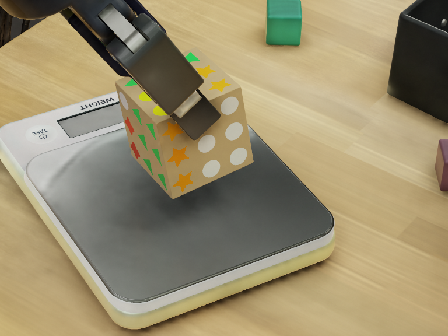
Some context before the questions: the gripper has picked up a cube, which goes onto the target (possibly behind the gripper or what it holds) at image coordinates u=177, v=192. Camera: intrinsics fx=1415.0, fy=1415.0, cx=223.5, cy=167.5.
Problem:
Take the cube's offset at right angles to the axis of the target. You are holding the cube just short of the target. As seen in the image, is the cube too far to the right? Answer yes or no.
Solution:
Yes
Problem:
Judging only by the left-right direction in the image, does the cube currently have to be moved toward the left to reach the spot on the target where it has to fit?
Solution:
Yes
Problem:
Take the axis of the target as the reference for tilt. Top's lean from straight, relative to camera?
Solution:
2° away from the camera.
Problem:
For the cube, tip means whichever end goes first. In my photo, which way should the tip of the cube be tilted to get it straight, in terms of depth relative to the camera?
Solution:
Away from the camera
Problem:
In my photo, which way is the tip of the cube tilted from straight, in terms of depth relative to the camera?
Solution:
Toward the camera
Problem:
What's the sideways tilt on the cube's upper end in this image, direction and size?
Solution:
Left, 10°
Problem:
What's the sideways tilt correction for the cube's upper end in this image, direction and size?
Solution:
Right, 10°
